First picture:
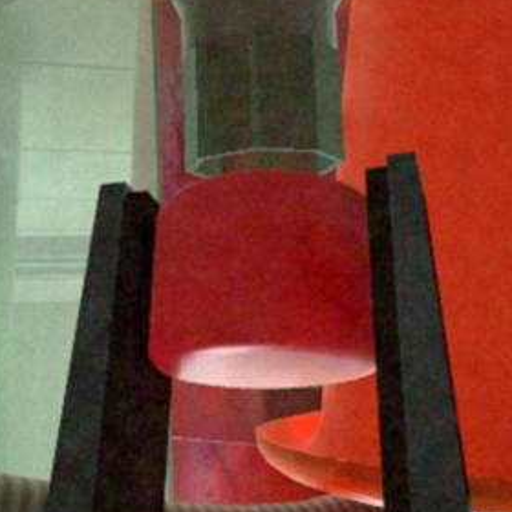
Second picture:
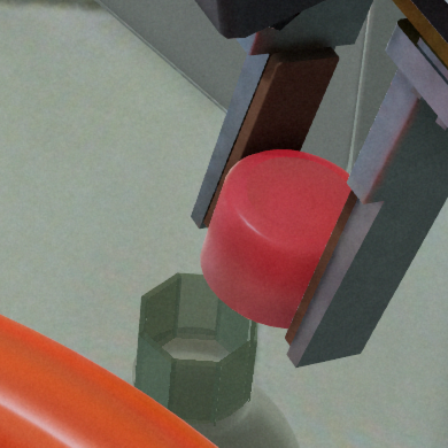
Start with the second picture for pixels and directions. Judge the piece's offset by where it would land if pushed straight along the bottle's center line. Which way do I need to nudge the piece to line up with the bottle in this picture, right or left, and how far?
Left, 14.1 mm
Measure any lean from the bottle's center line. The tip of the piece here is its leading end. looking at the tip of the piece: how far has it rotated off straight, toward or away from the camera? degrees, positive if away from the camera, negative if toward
-6°
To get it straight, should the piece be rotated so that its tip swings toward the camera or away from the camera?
Away from the camera
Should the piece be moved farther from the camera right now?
No
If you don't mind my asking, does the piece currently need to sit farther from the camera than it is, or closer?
closer
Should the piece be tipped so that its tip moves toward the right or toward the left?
Its tip should move toward the right.
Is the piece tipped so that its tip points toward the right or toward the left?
Its tip points toward the left.
